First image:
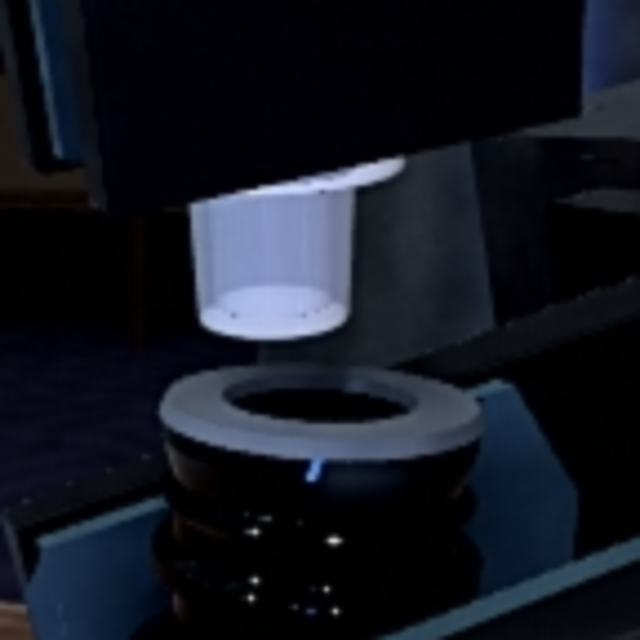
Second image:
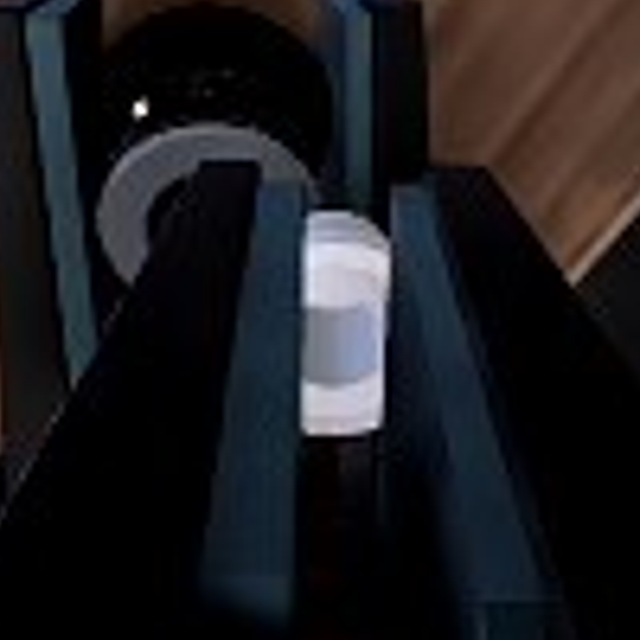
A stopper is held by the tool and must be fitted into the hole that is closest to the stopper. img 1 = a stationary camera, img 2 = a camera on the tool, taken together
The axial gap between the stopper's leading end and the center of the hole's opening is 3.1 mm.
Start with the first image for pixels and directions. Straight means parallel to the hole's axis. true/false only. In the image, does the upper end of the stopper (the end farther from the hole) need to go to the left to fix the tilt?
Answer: false

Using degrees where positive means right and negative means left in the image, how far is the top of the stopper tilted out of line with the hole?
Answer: -3°

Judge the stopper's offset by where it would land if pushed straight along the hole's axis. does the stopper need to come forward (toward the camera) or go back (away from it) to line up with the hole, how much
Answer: forward, 9.6 mm

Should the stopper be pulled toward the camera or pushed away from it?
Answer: pulled

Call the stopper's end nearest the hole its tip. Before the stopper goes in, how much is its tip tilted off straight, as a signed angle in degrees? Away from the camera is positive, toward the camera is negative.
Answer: +7°

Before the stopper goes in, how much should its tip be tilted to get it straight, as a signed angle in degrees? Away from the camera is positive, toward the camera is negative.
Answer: -7°

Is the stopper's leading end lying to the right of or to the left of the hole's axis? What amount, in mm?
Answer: left, 3.0 mm
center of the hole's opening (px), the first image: (319, 397)
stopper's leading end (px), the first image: (273, 316)
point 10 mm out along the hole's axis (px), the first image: (325, 232)
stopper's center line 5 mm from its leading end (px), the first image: (271, 244)
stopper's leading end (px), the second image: (332, 262)
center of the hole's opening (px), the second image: (213, 230)
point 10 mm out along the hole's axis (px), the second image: (213, 301)
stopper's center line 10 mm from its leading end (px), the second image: (335, 327)
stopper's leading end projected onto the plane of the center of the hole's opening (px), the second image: (328, 241)
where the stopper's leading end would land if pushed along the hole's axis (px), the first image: (272, 361)

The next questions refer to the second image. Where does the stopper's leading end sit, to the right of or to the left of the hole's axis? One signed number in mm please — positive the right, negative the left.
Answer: 9.8

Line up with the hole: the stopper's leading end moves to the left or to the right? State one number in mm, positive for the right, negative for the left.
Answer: -9.8
